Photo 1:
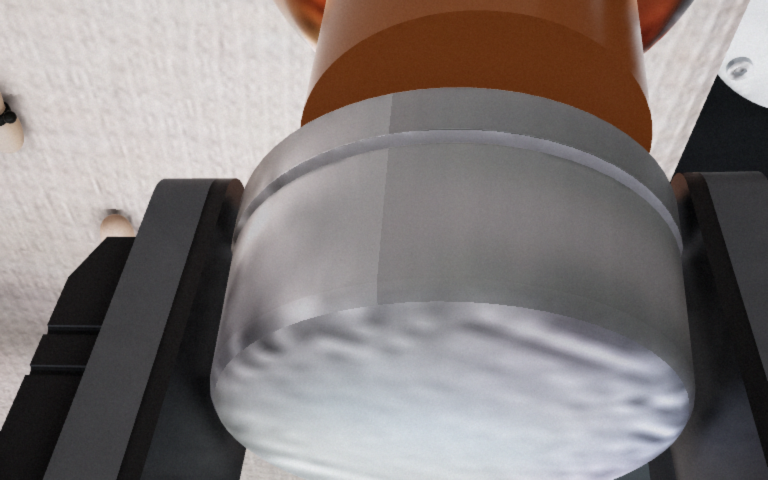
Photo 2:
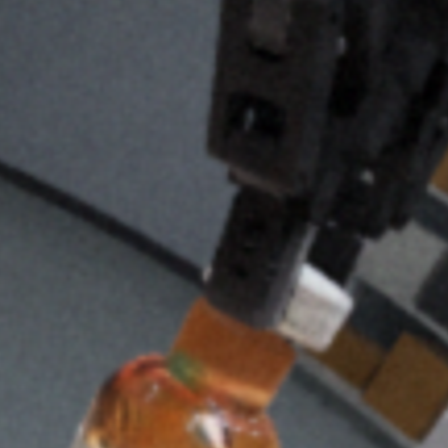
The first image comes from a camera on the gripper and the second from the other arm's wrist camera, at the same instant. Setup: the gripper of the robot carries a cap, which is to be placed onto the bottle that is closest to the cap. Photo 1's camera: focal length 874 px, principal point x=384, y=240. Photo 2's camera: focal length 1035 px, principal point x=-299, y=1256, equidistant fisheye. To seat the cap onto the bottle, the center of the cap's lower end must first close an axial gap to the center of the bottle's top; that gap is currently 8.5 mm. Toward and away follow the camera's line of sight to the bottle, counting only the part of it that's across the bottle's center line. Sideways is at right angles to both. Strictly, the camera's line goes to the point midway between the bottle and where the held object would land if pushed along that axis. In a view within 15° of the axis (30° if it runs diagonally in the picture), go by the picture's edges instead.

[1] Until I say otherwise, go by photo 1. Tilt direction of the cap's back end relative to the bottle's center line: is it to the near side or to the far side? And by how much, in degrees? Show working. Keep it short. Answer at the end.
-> If it were straight, the cap would be seen about 52° from end-on
It's seen about 54° from end-on
Its back end leans 54 - 52 = 2° to the far side, so its leading end points to the near side
Answer: 2 degrees to the far side
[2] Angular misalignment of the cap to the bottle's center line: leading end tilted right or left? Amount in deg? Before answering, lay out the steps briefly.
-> Leading end at x=453, y=240
10 mm back along its center line: x=453, y=332
If it were straight, that would be at x=452, y=330
The difference has a component of 1.4 px right
At about 11.35 px/mm, that's 1.4 / 11.35 = 0.1 mm
Its back end leans asin(0.1 / 10) = 1° that way, so its leading end points left
Answer: 1 degree left
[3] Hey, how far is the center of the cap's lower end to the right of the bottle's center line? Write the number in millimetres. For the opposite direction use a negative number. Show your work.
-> Leading end at x=453, y=240, bottle at x=472, y=152
Gap along the axis ≈ 8.5 mm
Pushed straight on, it lands at x=455, y=173
Its miss has a component of 17.2 px left
Scale that way ≈ 10.08 px/mm
Offset = 17.2 / 10.08 = 1.7 mm
Answer: -1.7
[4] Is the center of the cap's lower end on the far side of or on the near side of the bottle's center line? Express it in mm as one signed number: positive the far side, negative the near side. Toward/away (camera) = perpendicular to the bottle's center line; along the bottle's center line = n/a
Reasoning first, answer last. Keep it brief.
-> Photo 1: leading end at x=453, y=240, bottle at x=472, y=152
Photo 2: leading end at x=264, y=311, bottle at x=247, y=326
Let g be the gap along the axis, d the offset away from photo 1's camera, and s the offset to the right in photo 1
s ≈ -1.7 mm
In photo 1 it looks 8.3 mm out along the axis: 0.73 g + 0.69 d + 0.01 s = 8.3
In photo 2 it looks 7.7 mm out along the axis: 0.97 g - 0.08 d + 0.21 s = 7.7
Solving: g = 8.6 mm, d = 3.0 mm
Answer: 3.0
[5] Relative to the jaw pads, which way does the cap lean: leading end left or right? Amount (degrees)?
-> 0 degrees
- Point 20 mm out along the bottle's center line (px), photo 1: x=472, y=325
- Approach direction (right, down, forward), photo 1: [0.06, -0.79, 0.61]
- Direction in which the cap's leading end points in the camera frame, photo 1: [0.05, -0.81, 0.58]
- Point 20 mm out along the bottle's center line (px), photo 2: x=274, y=277
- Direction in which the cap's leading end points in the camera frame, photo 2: [-0.17, 0.26, 0.95]
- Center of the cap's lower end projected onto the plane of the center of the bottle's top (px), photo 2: x=253, y=332
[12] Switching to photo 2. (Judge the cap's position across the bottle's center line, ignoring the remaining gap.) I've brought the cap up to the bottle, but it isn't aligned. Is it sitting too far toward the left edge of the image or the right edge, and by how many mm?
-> The right edge, 2.3 mm
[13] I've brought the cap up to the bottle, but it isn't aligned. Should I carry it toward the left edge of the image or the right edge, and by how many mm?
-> The left edge, 2.3 mm
